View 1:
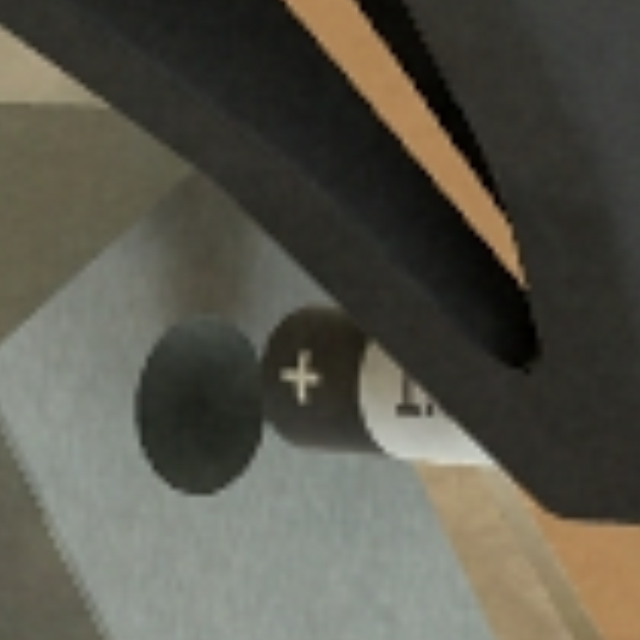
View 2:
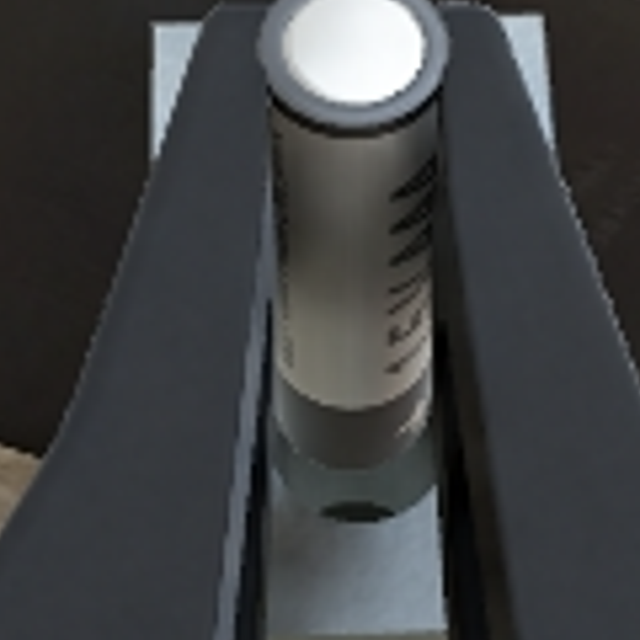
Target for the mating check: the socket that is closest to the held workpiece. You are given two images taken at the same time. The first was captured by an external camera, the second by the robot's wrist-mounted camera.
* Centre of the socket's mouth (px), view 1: [201, 405]
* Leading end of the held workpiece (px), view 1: [295, 376]
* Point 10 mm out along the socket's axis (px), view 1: [302, 412]
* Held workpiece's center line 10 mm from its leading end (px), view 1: [400, 383]
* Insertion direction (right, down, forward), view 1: [-0.69, -0.08, 0.72]
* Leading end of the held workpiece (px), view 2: [351, 412]
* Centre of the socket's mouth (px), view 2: [359, 440]
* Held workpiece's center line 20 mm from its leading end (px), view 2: [352, 267]
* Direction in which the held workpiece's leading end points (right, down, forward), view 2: [-0.01, 0.54, 0.84]
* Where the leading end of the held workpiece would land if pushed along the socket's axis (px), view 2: [349, 473]
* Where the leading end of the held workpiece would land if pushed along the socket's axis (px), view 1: [195, 369]
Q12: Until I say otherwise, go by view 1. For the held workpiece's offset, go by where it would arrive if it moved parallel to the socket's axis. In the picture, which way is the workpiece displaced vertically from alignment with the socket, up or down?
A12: Up
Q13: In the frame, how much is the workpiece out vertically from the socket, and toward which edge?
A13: 2.5 mm, toward the top edge
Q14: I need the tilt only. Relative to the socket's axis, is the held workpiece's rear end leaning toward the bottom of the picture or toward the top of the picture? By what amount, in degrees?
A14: 0°
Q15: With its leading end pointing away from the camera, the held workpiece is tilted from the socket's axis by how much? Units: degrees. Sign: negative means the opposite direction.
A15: -1
